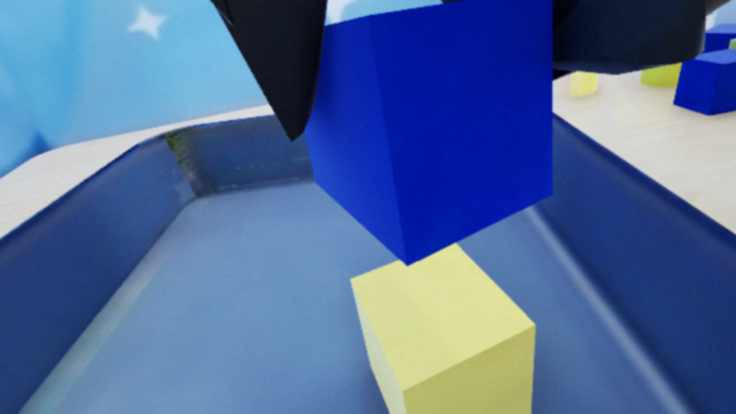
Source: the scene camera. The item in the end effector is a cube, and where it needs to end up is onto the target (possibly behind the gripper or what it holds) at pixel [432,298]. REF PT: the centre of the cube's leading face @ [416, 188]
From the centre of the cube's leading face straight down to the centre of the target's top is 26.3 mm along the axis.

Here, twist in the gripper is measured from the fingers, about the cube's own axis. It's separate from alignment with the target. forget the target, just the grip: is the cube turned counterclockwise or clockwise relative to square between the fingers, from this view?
counterclockwise

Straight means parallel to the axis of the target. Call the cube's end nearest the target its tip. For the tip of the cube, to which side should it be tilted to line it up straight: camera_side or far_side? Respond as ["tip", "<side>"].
["tip", "far_side"]

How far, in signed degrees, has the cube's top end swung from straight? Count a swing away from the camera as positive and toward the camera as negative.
+6°

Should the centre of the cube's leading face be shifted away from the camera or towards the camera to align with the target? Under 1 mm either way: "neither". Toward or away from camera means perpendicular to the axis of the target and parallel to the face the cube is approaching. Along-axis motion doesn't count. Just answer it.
Towards

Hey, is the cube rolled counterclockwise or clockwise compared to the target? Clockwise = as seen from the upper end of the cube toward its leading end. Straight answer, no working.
Counterclockwise

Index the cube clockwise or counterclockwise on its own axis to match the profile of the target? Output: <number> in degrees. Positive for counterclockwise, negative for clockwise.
-8

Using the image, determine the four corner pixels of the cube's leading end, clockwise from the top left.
[316, 183], [421, 147], [552, 194], [407, 266]

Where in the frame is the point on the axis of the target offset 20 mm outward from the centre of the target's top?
[424, 220]

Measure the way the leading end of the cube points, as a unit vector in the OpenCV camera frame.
[0.16, 0.93, 0.32]

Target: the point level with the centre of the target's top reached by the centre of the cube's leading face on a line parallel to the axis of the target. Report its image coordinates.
[427, 293]

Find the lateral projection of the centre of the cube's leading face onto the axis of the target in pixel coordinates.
[421, 191]

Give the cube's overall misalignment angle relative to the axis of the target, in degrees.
6
